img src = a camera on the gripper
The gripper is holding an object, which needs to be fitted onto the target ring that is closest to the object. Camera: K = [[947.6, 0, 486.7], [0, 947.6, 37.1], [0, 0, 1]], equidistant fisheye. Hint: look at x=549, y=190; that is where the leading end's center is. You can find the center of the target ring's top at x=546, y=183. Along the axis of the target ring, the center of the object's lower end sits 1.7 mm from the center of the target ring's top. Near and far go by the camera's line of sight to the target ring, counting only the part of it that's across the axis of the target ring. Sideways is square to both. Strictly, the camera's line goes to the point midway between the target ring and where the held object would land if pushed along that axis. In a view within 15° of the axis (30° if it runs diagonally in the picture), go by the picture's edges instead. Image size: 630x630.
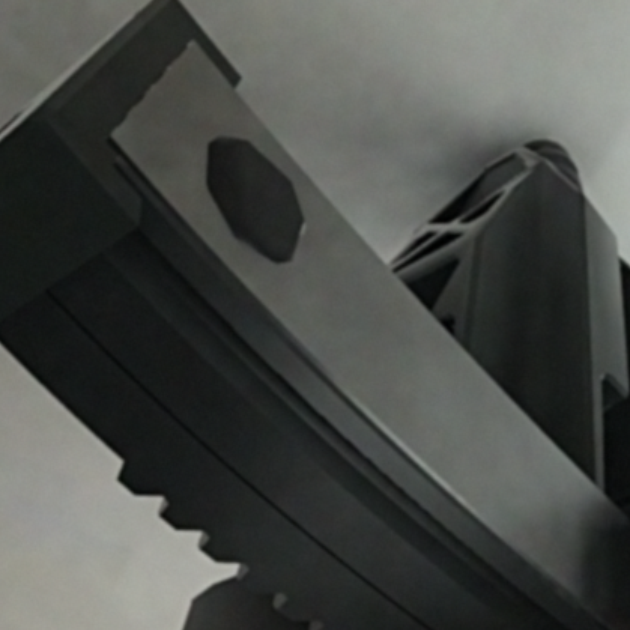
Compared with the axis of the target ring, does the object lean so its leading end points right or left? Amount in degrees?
14° right
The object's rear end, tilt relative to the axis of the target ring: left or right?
Left
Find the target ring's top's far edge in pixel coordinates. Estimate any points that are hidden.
x=558, y=209
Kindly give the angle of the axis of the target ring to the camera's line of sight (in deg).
31
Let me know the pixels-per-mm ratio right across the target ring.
7.1
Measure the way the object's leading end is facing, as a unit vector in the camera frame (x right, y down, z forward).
[0.08, -0.41, 0.91]
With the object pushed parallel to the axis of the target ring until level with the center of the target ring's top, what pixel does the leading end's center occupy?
x=546, y=184
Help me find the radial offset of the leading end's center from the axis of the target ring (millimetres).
0.1
